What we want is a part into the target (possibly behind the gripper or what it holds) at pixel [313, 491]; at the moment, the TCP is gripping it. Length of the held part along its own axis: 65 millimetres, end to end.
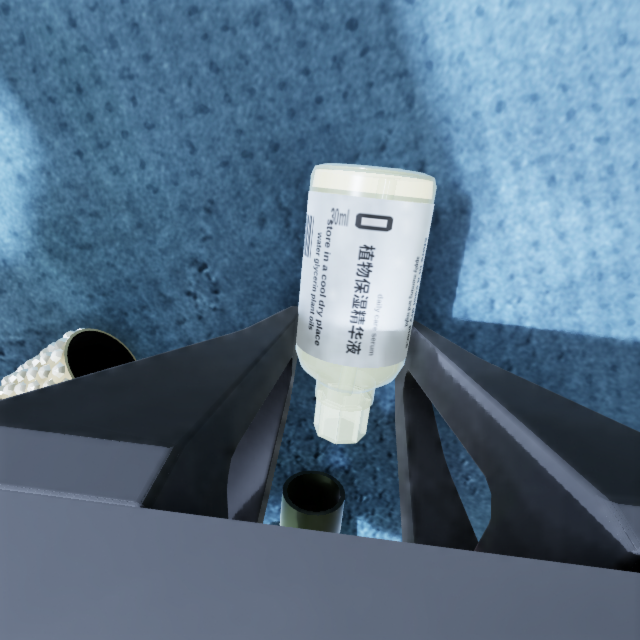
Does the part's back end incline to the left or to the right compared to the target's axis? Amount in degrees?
0 degrees
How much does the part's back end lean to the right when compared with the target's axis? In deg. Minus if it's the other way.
0
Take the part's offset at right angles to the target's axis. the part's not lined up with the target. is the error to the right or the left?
to the right
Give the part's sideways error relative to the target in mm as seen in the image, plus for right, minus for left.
+5.0 mm
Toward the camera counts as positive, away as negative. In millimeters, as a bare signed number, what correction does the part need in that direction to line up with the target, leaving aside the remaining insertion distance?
-2.0
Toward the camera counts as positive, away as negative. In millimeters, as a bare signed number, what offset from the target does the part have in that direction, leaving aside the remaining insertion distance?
2.0
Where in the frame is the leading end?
(339, 428)
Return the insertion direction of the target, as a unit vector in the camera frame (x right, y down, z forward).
[-0.10, 0.95, 0.30]
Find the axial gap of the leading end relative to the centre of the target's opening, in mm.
22.8
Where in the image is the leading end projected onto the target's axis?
(321, 422)
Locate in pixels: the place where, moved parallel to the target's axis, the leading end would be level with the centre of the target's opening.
(330, 498)
